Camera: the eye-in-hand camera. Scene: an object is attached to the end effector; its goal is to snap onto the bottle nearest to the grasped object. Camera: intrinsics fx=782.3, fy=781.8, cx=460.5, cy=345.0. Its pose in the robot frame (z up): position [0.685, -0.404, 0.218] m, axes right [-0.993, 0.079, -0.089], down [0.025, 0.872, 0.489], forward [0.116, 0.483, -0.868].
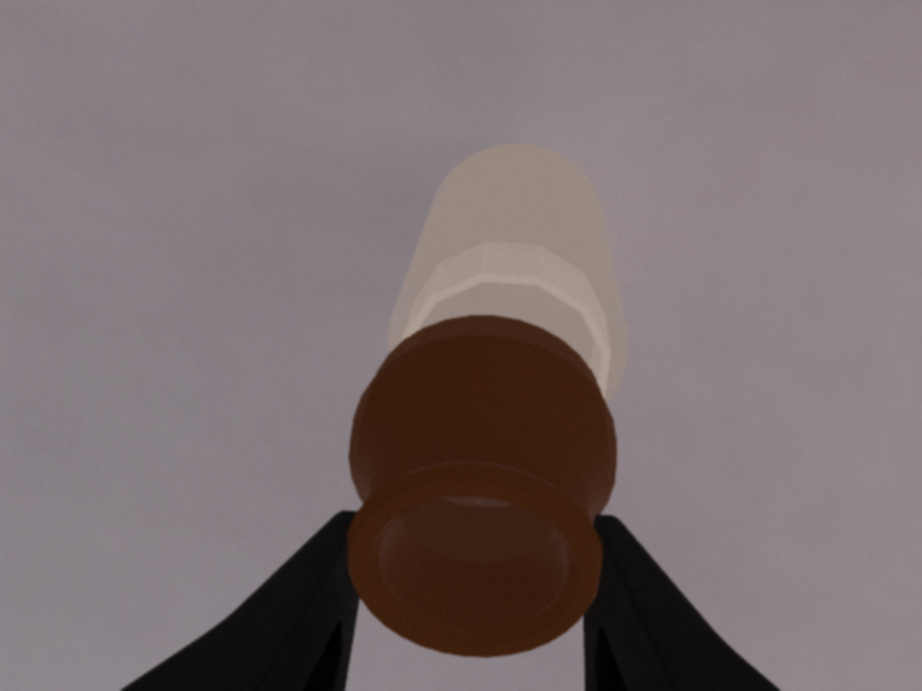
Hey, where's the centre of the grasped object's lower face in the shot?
(485, 418)
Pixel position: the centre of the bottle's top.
(504, 368)
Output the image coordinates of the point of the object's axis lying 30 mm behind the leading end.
(474, 553)
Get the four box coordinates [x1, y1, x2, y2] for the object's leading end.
[369, 315, 604, 507]
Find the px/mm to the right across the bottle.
6.1
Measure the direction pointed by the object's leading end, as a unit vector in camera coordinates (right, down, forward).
[0.08, -0.51, 0.86]
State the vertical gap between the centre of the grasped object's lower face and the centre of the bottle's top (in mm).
4.9 mm
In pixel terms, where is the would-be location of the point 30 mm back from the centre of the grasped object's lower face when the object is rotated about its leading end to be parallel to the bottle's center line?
(470, 549)
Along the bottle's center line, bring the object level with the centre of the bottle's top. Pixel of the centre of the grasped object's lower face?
(487, 402)
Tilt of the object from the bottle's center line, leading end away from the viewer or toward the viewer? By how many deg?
Toward, 1 degree
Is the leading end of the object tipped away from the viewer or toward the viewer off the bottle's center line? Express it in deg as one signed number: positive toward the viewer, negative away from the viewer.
1
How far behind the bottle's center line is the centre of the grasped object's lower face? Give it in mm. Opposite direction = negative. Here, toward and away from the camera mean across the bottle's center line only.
6.9
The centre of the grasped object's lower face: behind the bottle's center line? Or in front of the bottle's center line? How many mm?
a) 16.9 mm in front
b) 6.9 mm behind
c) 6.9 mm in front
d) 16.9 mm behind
b
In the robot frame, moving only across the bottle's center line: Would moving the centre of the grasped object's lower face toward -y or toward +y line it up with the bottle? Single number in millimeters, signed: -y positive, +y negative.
6.5
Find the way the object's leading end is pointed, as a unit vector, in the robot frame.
[0.01, -0.02, -1.00]
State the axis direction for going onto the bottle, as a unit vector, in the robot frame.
[0.00, 0.00, -1.00]
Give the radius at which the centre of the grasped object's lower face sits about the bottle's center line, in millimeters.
7.3 mm
